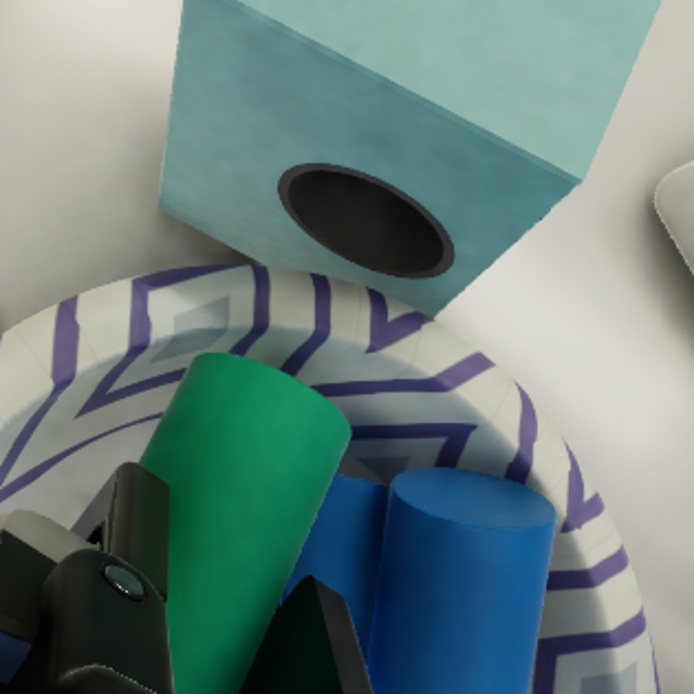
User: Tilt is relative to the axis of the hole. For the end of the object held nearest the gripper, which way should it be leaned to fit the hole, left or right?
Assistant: left
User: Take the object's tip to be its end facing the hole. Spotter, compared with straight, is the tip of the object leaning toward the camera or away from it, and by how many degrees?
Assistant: Away from the camera, 3.3°
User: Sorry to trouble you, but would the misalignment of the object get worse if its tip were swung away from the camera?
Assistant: Yes
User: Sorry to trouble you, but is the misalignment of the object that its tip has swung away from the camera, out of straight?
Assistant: Yes
